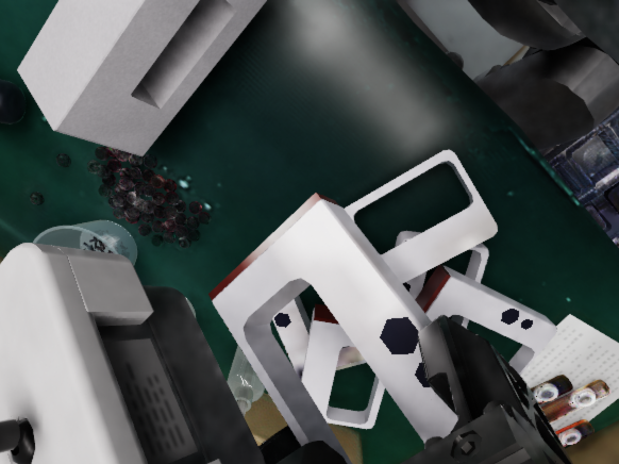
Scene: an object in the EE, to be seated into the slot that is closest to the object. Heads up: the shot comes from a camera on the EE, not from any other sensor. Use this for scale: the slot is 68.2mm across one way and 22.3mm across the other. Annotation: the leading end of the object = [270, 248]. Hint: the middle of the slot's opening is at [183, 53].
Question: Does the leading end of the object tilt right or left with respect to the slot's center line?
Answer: Right
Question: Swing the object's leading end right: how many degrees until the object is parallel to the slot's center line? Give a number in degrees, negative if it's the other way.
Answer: -2
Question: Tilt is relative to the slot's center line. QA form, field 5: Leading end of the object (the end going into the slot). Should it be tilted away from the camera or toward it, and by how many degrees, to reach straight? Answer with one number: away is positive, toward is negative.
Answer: -3°
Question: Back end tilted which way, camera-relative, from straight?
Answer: Toward the camera.
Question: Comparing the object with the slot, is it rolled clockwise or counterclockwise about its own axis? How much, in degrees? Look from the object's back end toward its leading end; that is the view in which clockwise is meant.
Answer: 0 deg
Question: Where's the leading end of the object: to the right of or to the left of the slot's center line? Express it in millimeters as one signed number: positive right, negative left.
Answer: -23
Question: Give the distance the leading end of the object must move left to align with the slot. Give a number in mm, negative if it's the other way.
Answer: -23
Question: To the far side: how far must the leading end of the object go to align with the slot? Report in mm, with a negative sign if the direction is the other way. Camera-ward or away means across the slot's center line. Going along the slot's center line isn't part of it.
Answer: 8
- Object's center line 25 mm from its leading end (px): [302, 295]
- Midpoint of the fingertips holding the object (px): [364, 377]
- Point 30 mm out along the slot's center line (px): [212, 90]
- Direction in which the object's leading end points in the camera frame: [-0.54, -0.78, 0.33]
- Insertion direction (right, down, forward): [-0.58, -0.77, 0.28]
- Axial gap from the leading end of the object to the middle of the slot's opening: 119 mm
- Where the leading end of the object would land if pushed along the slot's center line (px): [140, 70]
